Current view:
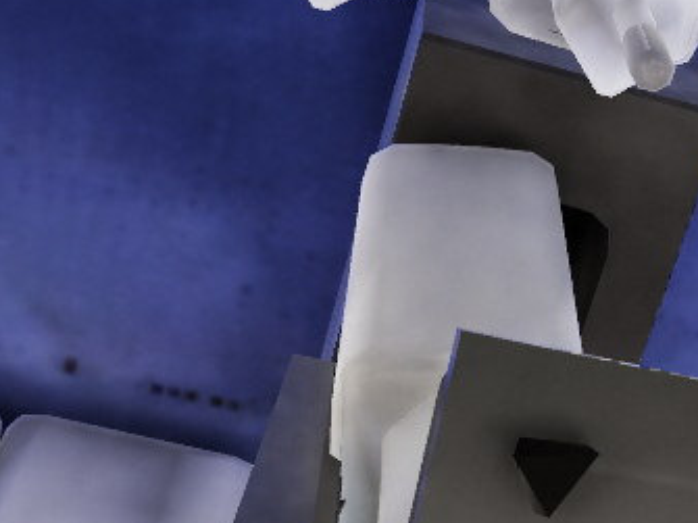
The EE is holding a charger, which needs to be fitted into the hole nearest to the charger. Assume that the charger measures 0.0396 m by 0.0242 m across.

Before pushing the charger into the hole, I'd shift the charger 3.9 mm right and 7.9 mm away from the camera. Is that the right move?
Not yet. Roll the charger 12° clockwise, as seen from its tail end. Then make that move, and slide it straight in.
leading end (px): (454, 286)
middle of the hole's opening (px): (485, 330)
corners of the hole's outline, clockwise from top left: (433, 170), (620, 217), (532, 478), (355, 439)
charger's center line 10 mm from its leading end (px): (453, 323)
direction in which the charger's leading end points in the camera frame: [-0.09, -0.38, 0.92]
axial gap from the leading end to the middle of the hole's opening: 2.8 mm
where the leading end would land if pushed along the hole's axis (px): (454, 276)
